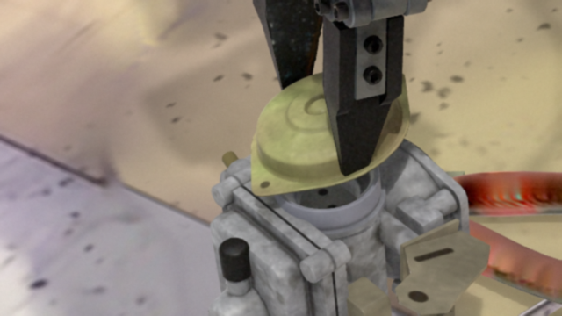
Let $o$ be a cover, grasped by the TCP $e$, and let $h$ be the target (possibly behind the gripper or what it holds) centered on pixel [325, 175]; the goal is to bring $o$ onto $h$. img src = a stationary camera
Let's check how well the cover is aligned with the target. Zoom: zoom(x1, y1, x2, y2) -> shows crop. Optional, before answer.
zoom(230, 40, 470, 280)
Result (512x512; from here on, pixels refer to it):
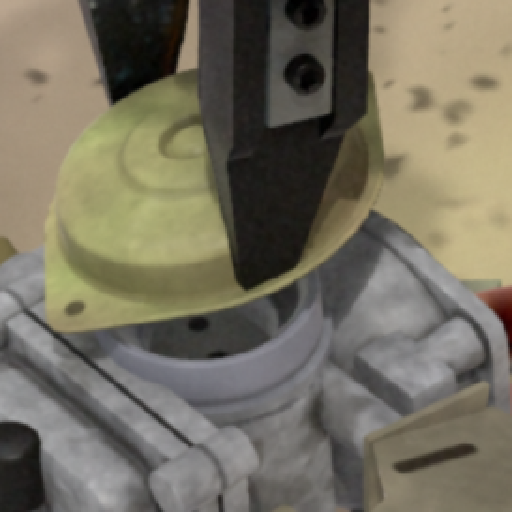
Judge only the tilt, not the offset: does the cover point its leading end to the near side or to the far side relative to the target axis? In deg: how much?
1.2° to the near side
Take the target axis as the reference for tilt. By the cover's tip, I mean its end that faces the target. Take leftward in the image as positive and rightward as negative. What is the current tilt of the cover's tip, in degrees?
-11.3°
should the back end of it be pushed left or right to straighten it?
right
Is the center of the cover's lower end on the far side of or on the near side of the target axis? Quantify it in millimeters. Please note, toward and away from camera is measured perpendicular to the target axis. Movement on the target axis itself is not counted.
9 mm to the far side
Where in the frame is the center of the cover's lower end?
(213, 197)
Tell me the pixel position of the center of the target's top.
(204, 288)
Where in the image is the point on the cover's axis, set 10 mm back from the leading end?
(195, 147)
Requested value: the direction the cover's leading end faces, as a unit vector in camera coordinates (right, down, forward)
[0.29, 0.74, 0.61]
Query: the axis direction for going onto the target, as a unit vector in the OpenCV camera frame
[0.09, 0.76, 0.64]
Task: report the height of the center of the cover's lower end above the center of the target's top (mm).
10
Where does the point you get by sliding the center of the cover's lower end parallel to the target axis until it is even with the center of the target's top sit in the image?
(218, 246)
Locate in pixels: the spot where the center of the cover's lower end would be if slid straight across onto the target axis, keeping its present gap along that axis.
(199, 239)
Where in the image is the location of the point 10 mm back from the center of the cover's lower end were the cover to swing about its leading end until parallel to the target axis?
(208, 145)
